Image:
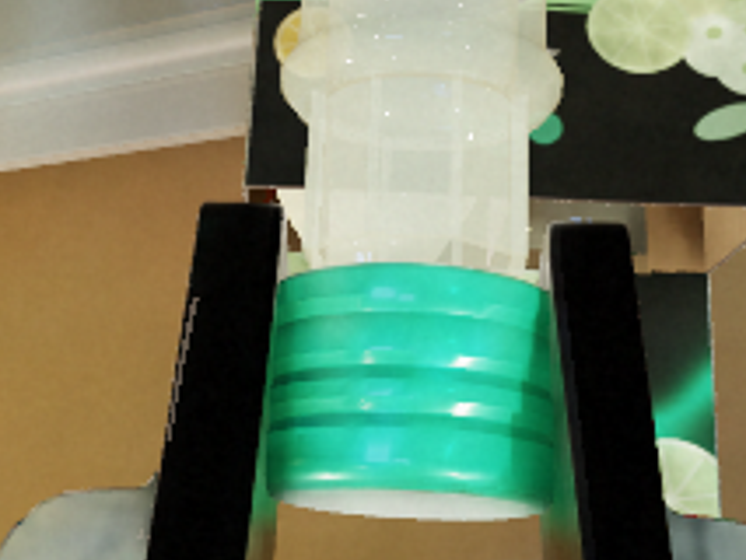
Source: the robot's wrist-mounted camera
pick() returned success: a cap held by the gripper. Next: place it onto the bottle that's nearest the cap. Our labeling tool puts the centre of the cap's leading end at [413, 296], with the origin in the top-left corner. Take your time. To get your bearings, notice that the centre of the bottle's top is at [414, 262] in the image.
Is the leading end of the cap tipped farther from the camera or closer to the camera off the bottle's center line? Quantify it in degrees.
Farther, 1°
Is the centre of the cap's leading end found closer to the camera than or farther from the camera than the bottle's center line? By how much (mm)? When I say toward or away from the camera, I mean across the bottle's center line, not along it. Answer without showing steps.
Farther, 3.1 mm
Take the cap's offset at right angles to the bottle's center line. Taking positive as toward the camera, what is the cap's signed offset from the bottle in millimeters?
-3.1 mm
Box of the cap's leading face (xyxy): [267, 257, 561, 329]
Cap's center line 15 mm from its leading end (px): [407, 473]
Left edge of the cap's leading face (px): [268, 290]
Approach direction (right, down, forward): [0.05, -0.93, 0.37]
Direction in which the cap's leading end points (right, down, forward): [0.06, -0.92, 0.39]
